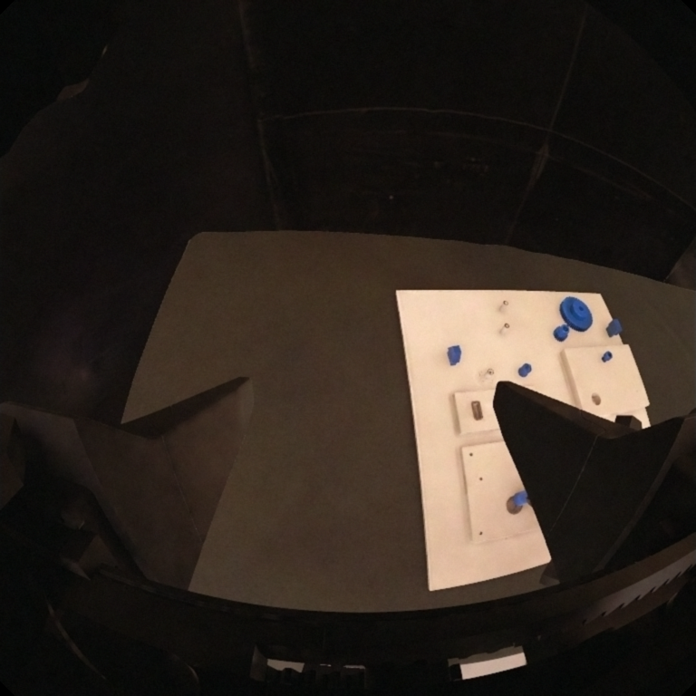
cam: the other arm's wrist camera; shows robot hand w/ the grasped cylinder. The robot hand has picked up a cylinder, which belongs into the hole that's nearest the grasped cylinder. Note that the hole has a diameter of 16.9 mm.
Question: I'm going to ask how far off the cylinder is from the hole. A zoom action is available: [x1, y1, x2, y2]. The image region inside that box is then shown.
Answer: [470, 430, 570, 530]
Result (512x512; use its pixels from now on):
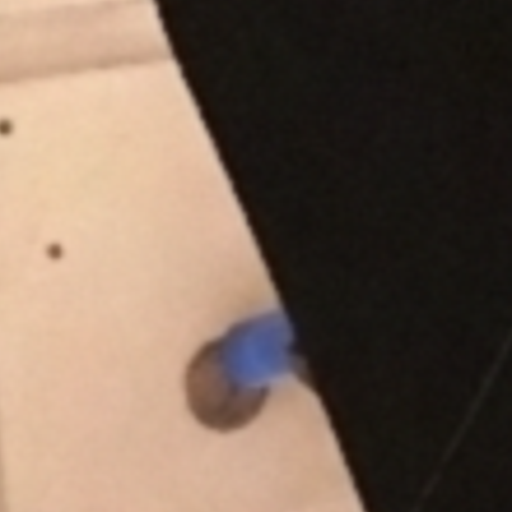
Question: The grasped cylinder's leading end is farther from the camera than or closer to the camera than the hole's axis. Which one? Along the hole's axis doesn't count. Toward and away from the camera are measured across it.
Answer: Farther
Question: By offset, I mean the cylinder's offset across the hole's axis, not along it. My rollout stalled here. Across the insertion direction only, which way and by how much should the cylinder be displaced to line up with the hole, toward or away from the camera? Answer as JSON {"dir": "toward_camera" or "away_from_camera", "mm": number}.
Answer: {"dir": "toward_camera", "mm": 3.6}
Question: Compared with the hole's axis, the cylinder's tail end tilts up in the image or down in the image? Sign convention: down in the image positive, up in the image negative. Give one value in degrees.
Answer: -4
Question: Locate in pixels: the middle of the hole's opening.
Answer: (226, 384)
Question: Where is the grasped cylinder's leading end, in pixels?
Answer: (249, 352)
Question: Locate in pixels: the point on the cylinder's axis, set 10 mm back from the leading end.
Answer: (273, 345)
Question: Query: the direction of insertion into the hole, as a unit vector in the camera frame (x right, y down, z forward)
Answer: [0.00, 0.49, 0.87]
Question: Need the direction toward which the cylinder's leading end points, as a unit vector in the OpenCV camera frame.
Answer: [-0.07, 0.54, 0.84]
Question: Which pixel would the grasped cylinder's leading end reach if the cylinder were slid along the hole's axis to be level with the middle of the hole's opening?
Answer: (238, 354)
